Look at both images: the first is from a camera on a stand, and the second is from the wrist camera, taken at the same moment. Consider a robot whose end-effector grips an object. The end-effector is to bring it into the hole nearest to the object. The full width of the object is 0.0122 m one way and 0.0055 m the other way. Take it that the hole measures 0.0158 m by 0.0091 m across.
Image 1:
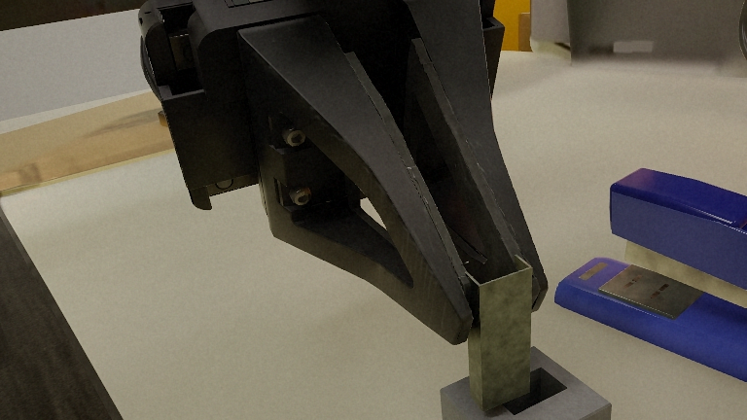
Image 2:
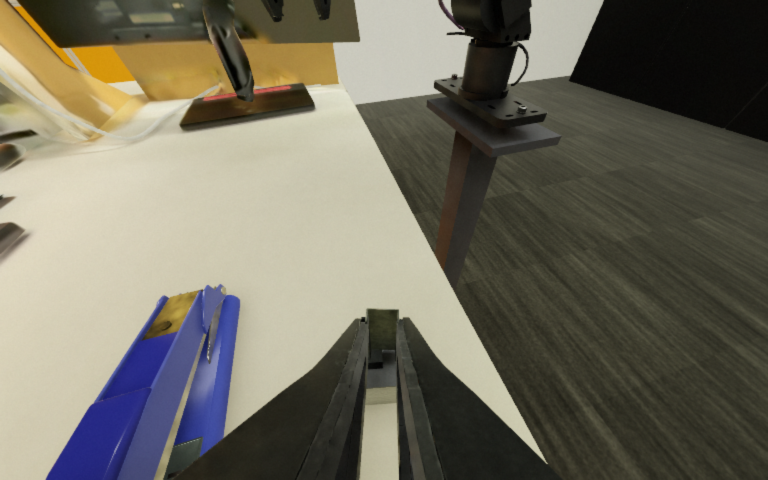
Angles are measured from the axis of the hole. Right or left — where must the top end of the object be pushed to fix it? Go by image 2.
It must be pushed to the left.
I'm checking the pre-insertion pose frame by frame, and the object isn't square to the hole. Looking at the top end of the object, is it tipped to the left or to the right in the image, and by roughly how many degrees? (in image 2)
To the right, about 3°
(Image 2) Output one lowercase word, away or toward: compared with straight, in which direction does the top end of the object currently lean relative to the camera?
away
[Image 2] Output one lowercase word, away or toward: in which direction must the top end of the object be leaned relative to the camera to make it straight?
toward
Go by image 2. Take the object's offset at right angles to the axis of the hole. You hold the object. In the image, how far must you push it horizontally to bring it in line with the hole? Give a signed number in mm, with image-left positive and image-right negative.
+8 mm
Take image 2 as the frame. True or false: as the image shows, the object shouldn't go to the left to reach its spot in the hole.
False
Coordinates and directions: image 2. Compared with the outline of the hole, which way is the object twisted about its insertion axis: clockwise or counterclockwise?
It's twisted clockwise.
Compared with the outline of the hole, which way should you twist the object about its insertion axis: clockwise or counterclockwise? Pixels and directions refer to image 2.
Twist it counterclockwise.
